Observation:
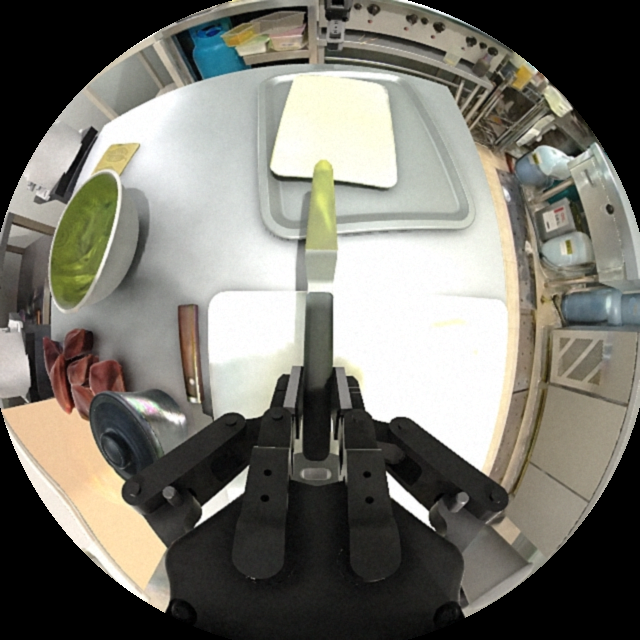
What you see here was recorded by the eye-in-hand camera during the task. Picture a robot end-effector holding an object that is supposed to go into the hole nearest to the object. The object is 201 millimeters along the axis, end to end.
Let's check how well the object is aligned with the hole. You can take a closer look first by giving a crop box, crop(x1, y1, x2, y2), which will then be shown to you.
crop(230, 380, 390, 540)
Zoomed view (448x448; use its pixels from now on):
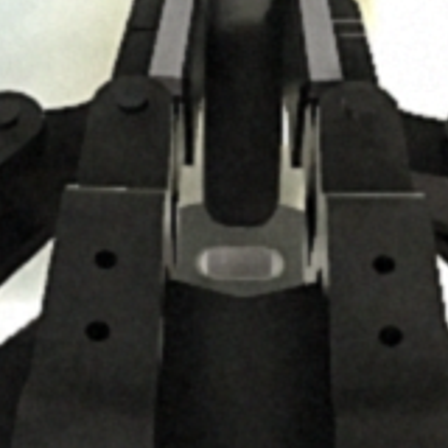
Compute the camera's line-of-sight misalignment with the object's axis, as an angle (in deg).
55°
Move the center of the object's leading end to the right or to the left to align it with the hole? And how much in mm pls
Left, 0.1 mm
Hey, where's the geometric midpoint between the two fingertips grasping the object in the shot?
(245, 19)
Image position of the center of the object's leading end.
(240, 219)
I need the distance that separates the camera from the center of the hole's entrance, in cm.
16.7 cm
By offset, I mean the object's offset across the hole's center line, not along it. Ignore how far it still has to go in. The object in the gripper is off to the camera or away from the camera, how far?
To the camera, 4.2 mm.
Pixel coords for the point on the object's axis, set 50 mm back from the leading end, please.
(245, 17)
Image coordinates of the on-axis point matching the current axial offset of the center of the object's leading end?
(240, 210)
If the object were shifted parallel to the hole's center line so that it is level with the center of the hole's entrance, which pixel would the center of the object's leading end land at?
(239, 272)
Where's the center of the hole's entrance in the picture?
(239, 262)
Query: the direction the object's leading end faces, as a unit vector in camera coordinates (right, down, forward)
[-0.02, 1.00, 0.01]
